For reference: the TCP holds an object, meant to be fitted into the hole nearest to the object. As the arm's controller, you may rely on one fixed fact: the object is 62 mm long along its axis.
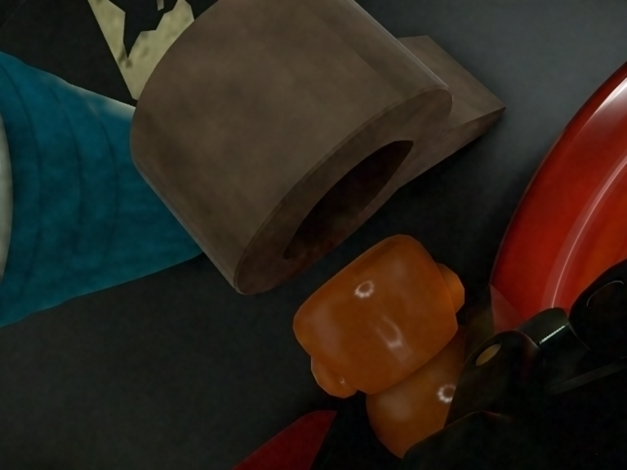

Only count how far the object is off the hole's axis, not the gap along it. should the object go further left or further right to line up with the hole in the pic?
further right

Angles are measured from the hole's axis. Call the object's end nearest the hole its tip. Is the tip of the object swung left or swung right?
It's swung right.

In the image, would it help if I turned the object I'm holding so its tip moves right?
No

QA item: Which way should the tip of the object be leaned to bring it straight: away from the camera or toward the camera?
The tip should be leaned 5.6° away from the camera.

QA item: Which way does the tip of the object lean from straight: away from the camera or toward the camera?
The tip leans 5.6° toward the camera.
